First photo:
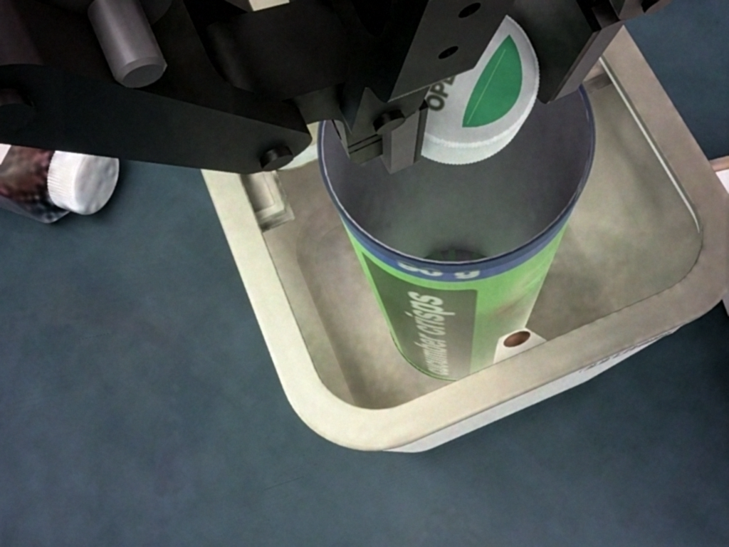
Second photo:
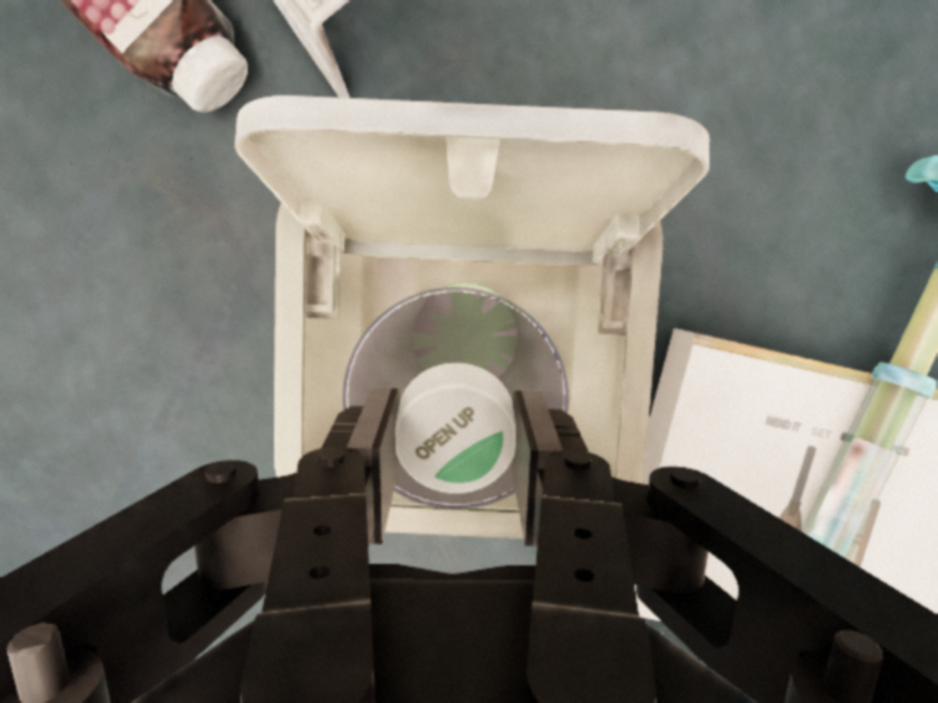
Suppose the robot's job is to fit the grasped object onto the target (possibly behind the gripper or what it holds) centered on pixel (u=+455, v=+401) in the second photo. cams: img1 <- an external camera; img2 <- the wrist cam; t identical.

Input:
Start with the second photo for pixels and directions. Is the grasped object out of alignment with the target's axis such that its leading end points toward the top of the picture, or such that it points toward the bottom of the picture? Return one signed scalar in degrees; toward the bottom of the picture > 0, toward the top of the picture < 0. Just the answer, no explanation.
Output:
-13
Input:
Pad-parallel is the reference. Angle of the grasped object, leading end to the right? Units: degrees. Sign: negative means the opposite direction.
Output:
0
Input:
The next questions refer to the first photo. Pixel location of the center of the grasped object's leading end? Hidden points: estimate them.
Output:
[456, 94]
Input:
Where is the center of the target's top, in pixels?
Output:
[453, 132]
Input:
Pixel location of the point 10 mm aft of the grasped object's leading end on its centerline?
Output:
[462, 79]
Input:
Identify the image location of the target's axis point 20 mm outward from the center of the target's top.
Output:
[452, 90]
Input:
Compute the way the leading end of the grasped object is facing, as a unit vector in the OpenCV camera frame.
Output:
[0.01, 0.08, 1.00]
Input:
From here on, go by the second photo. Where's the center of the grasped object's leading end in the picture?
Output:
[456, 416]
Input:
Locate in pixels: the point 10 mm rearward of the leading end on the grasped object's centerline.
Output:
[455, 434]
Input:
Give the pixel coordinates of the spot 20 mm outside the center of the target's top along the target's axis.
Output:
[453, 416]
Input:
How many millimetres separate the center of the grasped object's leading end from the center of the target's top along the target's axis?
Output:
18.3 mm
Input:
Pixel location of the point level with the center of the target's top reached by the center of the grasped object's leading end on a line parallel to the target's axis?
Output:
[457, 402]
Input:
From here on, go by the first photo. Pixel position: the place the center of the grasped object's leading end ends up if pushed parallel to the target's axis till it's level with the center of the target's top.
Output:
[456, 132]
